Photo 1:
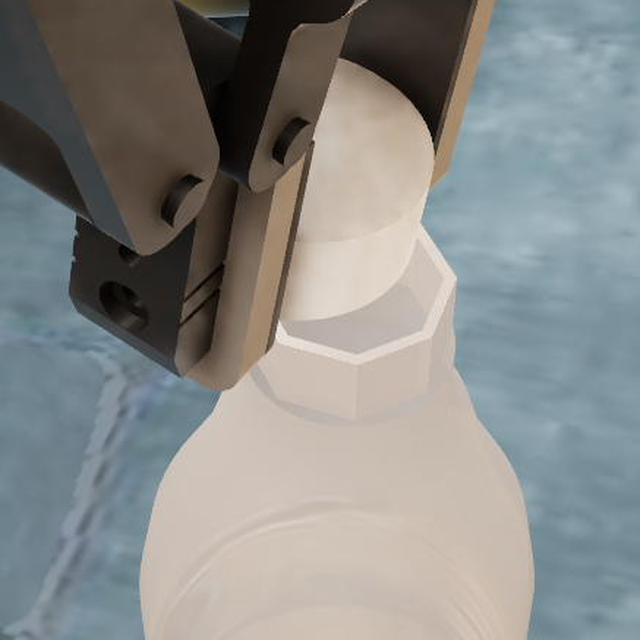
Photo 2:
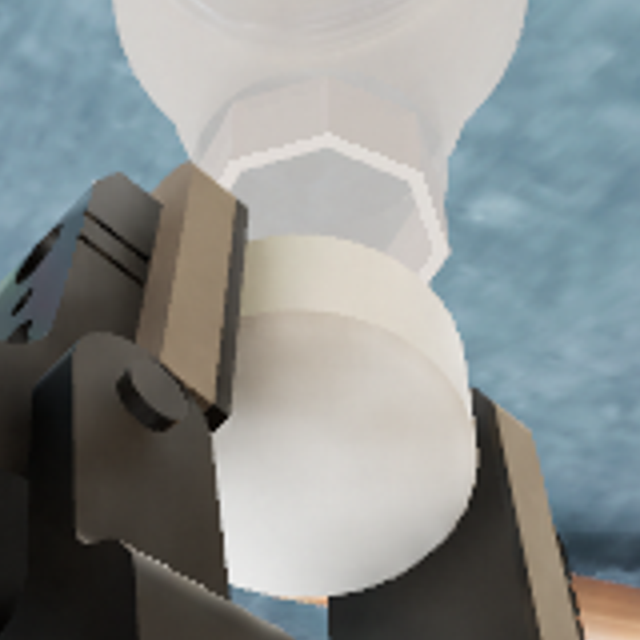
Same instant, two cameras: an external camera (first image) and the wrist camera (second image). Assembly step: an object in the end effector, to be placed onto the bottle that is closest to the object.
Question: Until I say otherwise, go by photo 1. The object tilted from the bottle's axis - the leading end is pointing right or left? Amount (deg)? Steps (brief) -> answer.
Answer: Leading end at (285, 219)
10 mm back along its center line: (297, 160)
If it were straight, that would be at (286, 161)
The difference has a component of 10.7 px right
At about 8.96 px/mm, that's 10.7 / 8.96 = 1.2 mm
Its tail end leans asin(1.2 / 10) = 7° that way, so its leading end points left
So: 7° left

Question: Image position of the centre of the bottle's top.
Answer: (351, 281)

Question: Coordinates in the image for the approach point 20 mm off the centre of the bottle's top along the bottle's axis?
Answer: (357, 168)

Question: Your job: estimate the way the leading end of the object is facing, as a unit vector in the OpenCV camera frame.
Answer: [-0.25, 0.72, 0.65]

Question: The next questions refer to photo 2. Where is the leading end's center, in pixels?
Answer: (300, 377)

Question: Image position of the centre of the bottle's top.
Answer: (317, 244)

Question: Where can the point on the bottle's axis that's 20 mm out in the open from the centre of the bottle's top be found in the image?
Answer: (318, 380)

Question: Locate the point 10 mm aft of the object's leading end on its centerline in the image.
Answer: (299, 440)

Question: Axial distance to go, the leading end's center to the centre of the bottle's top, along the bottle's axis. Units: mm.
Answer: 10.4 mm

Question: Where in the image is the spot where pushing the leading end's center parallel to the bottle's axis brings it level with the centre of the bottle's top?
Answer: (301, 308)

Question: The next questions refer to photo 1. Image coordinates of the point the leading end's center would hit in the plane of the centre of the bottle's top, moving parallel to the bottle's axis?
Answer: (284, 277)

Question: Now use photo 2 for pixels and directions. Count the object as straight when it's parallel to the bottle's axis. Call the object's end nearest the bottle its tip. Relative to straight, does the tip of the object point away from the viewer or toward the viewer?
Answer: away
